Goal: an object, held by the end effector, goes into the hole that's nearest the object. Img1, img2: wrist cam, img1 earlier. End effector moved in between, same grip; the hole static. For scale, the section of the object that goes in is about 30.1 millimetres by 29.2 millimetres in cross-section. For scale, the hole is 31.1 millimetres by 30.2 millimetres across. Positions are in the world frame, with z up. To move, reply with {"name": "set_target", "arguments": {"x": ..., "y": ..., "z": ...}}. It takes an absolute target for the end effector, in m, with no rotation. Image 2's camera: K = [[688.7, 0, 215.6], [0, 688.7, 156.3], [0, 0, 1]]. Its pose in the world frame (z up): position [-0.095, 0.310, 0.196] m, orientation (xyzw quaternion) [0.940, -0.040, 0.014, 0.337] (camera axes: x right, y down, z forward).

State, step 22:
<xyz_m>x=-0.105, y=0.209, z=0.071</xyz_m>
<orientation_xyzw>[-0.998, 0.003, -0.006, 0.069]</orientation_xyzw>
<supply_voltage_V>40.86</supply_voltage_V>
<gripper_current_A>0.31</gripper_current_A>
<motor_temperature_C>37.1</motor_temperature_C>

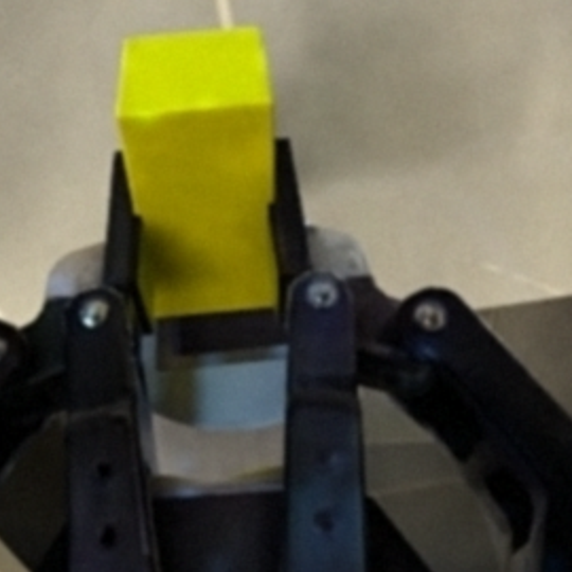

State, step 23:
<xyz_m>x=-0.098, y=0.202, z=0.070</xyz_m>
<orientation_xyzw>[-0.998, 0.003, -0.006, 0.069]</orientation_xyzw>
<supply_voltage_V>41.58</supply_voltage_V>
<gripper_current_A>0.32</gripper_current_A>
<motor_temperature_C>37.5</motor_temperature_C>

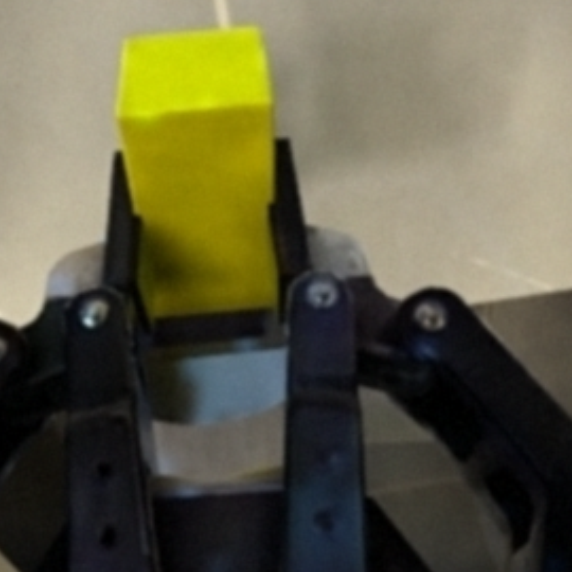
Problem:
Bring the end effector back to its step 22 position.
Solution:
{"name": "set_target", "arguments": {"x": -0.105, "y": 0.209, "z": 0.071}}
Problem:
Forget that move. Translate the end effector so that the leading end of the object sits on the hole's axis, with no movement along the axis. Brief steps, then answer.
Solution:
Now at x=-0.098, y=0.202, z=0.070
Move by x=-0.003, y=0.000, z=0.007
x: -0.098 - 0.003 = -0.101
y: 0.202 + 0.000 = 0.202
z: 0.070 + 0.007 = 0.077
Final answer: {"name": "set_target", "arguments": {"x": -0.101, "y": 0.202, "z": 0.077}}
